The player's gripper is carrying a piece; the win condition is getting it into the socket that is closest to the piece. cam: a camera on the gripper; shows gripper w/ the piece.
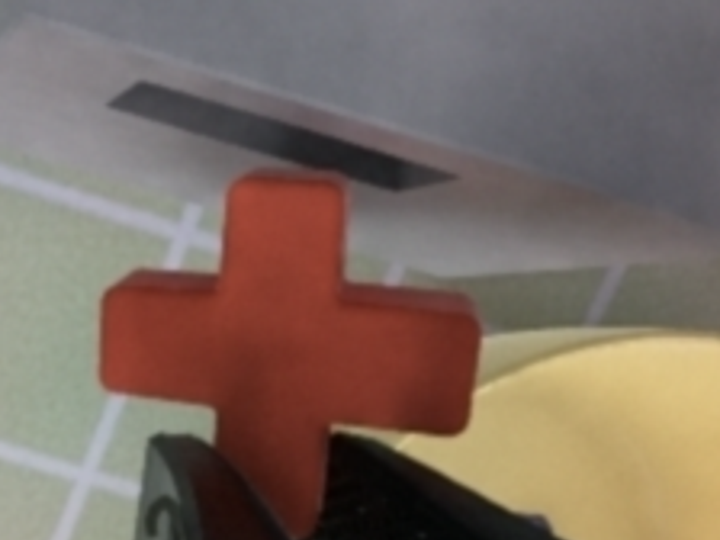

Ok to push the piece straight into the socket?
No. Swing the piece's back end 11° to the left and 18° nearer to the camera, pivoting on its leading end. Roll it 28° clockwise, as seen from its back end. Move the piece 2.1 mm to the left and 4.6 mm further from the camera. Then push it straight in.
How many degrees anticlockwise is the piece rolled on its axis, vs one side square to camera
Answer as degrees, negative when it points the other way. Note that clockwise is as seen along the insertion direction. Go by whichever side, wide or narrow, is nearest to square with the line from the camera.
5
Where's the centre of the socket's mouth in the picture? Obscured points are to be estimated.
x=276, y=139
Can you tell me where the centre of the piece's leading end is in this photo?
x=291, y=172
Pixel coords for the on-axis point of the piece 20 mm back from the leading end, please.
x=276, y=383
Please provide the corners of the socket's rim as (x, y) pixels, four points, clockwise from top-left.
x=102, y=106, x=141, y=79, x=467, y=177, x=393, y=193
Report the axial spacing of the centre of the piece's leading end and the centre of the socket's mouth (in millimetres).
3.9 mm
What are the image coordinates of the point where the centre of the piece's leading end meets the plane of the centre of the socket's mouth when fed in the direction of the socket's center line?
x=302, y=131
